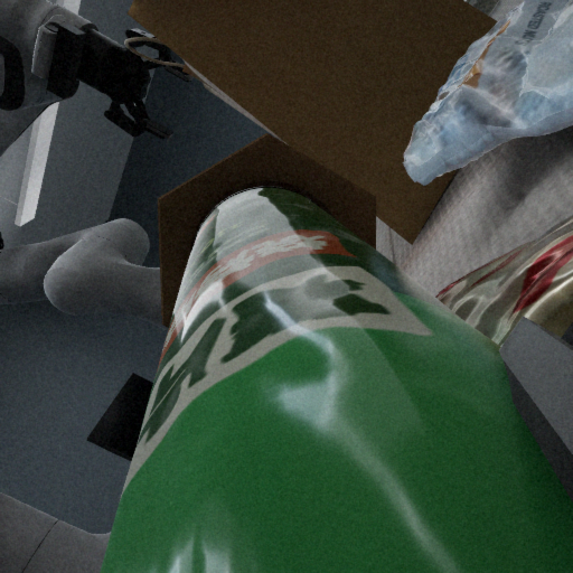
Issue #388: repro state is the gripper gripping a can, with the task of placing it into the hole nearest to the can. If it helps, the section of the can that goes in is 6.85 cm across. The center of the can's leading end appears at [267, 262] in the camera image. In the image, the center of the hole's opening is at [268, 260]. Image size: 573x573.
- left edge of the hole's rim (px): [189, 260]
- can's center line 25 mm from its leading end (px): [272, 277]
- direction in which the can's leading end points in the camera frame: [-0.11, -0.30, 0.95]

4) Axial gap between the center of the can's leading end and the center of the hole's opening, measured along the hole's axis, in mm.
Unclear from nearly end-on: about 1 to 25 mm. A look from the side would help.
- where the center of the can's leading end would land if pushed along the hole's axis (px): [267, 261]

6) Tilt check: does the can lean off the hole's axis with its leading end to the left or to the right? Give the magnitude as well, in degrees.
4 degrees left

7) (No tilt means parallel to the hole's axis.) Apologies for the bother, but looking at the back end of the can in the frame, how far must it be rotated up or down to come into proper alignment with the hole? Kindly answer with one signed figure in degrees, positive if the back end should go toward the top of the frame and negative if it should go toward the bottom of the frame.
+12°

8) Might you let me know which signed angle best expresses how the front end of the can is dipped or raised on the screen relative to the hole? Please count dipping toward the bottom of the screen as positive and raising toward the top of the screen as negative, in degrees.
-12°
